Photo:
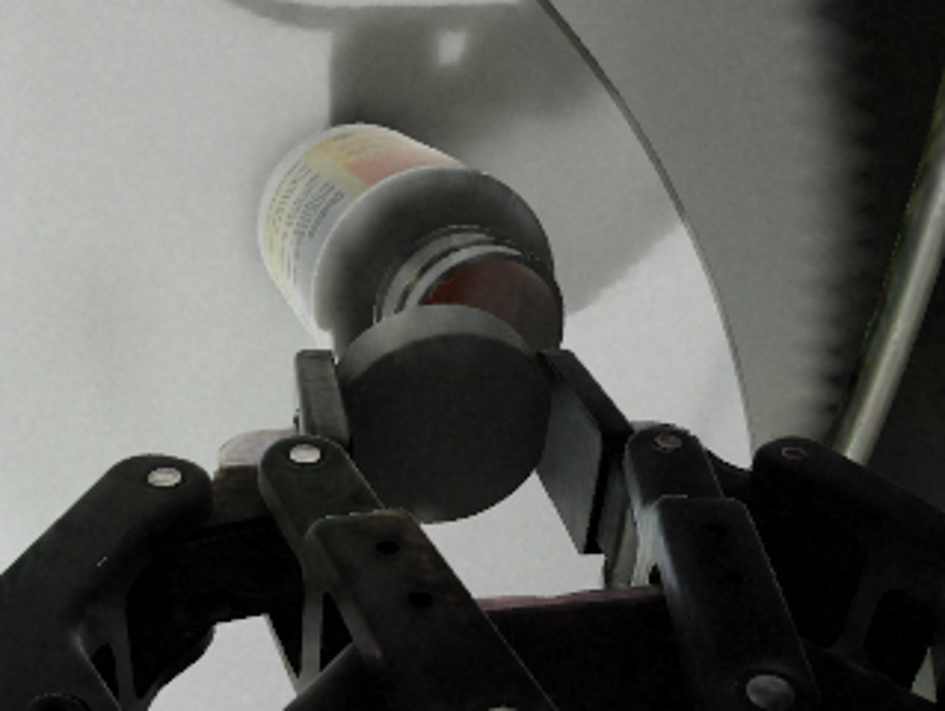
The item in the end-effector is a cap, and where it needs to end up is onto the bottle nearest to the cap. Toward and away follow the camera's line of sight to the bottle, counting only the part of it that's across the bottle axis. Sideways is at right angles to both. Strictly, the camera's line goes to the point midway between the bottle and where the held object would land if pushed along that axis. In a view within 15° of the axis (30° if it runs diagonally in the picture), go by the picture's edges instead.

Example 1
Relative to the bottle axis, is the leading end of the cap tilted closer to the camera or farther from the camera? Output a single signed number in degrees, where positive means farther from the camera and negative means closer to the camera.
1.3
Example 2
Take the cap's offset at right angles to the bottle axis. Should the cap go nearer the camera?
No
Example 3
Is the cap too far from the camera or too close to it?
Too close to the camera, by 6 mm.
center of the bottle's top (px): (487, 337)
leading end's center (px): (432, 402)
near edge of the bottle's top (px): (433, 279)
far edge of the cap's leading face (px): (496, 464)
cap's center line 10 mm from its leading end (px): (443, 432)
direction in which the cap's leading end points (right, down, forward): [-0.02, -0.41, 0.91]
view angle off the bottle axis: 31.7 degrees
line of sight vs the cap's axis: 33.6 degrees
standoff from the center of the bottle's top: 12 mm
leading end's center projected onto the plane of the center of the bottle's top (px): (412, 378)
